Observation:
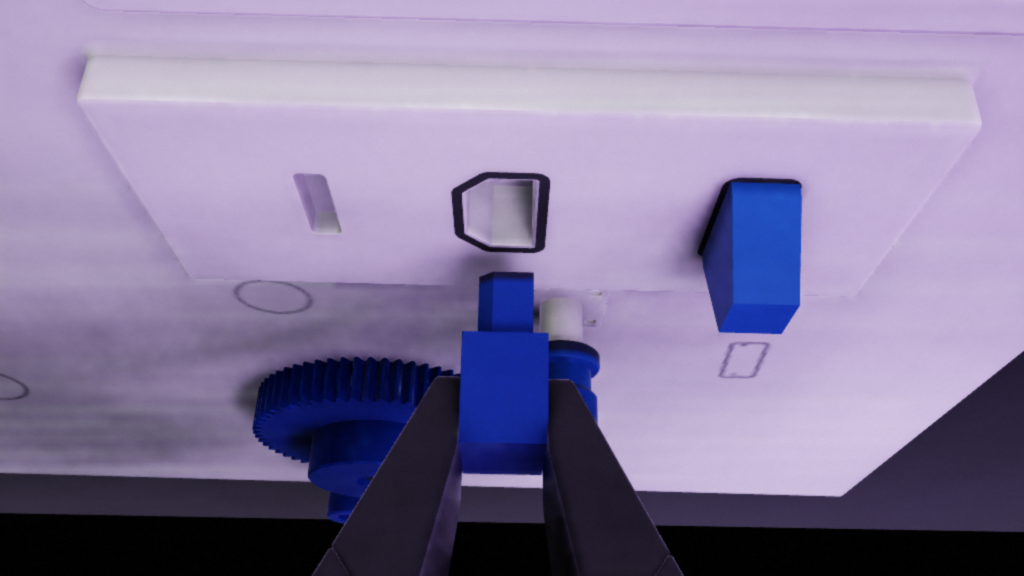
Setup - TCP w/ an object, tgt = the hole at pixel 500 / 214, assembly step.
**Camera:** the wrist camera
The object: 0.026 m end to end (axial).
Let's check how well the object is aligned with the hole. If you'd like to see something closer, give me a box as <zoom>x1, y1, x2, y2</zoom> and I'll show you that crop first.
<zoom>250, 70, 700, 520</zoom>
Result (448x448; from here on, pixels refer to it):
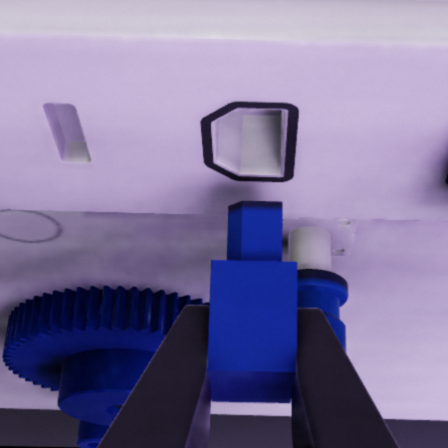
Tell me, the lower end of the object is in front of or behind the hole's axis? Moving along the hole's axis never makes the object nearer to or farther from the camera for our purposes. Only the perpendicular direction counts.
Behind
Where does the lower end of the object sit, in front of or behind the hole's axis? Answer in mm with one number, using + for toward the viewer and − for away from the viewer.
-9.5
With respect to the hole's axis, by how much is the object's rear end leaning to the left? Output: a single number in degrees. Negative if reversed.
-1
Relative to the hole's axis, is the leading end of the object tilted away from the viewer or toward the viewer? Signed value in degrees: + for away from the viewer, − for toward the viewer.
-5
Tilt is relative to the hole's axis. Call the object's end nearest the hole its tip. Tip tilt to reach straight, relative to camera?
5° away from the camera.
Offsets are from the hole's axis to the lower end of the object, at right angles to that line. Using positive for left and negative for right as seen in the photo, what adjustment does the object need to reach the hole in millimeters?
+1.3 mm
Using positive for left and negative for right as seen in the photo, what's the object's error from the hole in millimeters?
-1.3 mm
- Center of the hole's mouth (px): [249, 144]
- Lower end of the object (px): [254, 222]
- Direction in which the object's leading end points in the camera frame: [0.02, -0.92, 0.38]
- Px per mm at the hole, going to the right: 6.6
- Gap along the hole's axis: 8.4 mm
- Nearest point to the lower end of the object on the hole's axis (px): [247, 192]
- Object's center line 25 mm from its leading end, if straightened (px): [249, 377]
